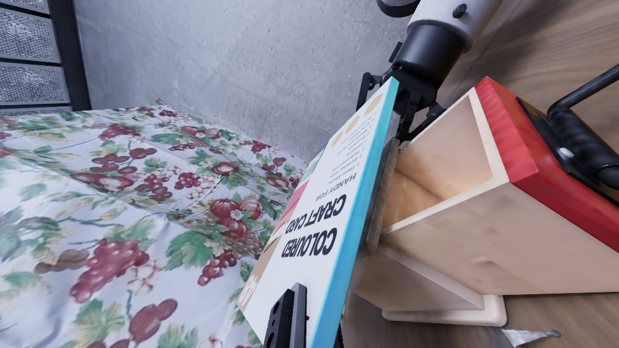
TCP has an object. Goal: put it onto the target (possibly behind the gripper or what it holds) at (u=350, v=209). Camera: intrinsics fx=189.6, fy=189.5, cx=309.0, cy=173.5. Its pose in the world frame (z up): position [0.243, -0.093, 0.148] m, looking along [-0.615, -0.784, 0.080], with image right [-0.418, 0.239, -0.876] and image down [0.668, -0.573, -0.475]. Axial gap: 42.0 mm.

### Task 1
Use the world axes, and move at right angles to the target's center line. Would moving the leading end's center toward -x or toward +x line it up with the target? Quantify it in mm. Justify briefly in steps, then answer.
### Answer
Move toward the bottom of the picture ≈ -8.2 mm, along [0.83, -0.55, 0.00]
Move further from the camera ≈ 1.2 mm, along [-0.55, -0.83, 0.00]
x: -8.2 × 0.83 + 1.2 × -0.55 = -7.5 mm
=> -x, 7.5 mm

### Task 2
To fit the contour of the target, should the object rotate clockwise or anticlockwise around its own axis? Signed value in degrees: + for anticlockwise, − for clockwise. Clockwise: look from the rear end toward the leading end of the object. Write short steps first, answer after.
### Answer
Across its leading end, its midline runs from x=261, y=330 to x=347, y=131
Matched to the target, that would run from x=265, y=333 to x=343, y=135
So it's rolled about 5° clockwise
=> 5

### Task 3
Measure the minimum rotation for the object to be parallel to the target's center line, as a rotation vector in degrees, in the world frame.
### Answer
[15, -5, 0]

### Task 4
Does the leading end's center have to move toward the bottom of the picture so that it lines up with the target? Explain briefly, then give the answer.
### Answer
Leading end at x=318, y=199, target at x=350, y=209
Gap along the axis ≈ 42.0 mm
Pushed straight on, it lands at x=347, y=215
Its miss has a component of 6.5 px toward the bottom of the picture
Scale that way ≈ 0.79 px/mm
Offset = 6.5 / 0.79 = 8.2 mm
=> no

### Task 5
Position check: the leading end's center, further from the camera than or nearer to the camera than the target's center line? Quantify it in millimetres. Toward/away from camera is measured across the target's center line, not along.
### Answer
Unclear from this view: probably between 4.0 mm nearer and 22.0 mm further. A closer look or another angle would help.

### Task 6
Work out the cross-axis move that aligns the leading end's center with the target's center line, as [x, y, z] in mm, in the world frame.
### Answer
[-7.5, 3.6, 0.0]

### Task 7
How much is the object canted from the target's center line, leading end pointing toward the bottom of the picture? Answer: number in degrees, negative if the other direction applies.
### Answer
4

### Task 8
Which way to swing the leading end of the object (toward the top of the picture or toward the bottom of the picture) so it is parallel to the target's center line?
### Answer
up

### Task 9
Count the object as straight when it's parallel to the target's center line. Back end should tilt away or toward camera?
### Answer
away

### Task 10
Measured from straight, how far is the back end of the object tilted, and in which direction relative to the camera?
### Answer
15°, toward the camera

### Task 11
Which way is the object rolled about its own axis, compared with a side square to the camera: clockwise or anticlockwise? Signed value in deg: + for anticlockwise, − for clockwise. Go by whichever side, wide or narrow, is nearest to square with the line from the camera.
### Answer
29

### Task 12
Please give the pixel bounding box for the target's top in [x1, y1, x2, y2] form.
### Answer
[311, 134, 393, 276]

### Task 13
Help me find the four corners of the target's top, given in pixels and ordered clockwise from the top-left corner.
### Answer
x=393, y=134, x=363, y=246, x=311, y=276, x=345, y=195

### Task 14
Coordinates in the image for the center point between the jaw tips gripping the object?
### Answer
x=306, y=310

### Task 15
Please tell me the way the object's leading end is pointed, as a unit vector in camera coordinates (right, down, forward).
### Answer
[0.82, 0.55, 0.18]

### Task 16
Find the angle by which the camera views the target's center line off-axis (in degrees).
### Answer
79°
